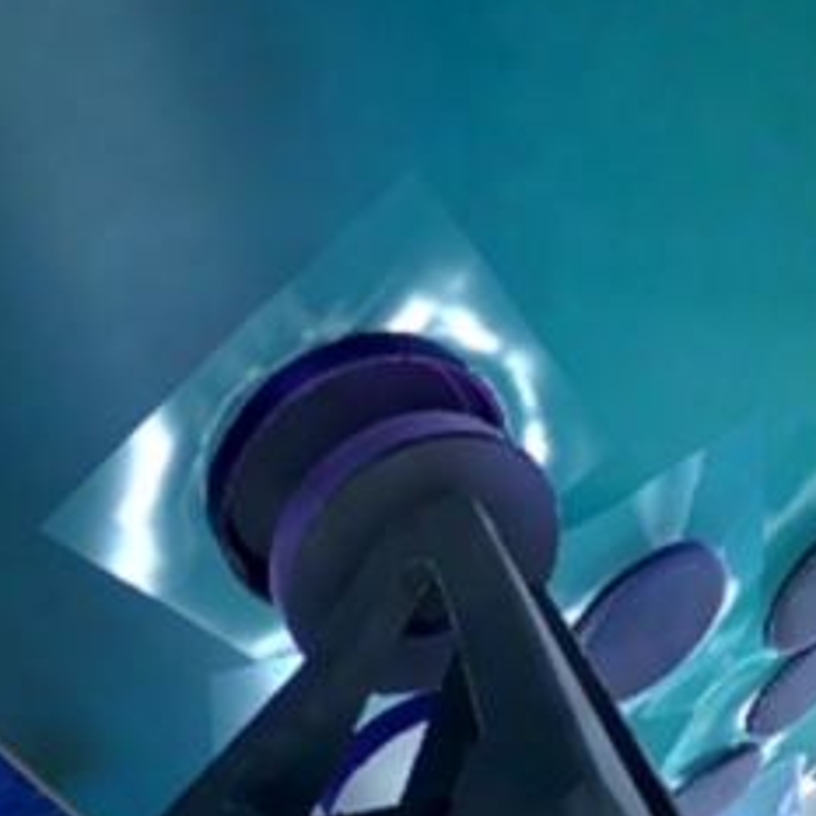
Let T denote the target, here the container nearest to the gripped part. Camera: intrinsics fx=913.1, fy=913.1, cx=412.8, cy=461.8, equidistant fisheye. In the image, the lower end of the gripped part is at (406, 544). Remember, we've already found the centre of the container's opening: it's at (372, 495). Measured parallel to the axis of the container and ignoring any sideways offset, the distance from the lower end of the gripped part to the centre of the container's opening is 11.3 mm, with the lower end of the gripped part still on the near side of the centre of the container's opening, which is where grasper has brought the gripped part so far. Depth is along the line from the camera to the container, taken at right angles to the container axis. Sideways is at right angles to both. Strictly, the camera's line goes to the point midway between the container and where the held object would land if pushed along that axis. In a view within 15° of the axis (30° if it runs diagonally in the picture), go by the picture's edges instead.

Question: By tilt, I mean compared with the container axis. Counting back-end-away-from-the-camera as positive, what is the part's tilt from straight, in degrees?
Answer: -9.5 degrees

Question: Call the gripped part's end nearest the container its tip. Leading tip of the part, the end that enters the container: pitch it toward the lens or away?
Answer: Toward the lens

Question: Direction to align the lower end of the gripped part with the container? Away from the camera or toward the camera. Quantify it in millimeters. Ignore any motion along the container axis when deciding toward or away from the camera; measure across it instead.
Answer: 4.7 mm toward
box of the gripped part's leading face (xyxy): [268, 410, 528, 662]
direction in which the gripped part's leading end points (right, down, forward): [-0.42, -0.40, 0.82]
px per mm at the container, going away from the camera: 3.7
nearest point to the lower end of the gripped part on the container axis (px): (397, 529)
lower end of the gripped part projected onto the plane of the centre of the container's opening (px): (381, 510)
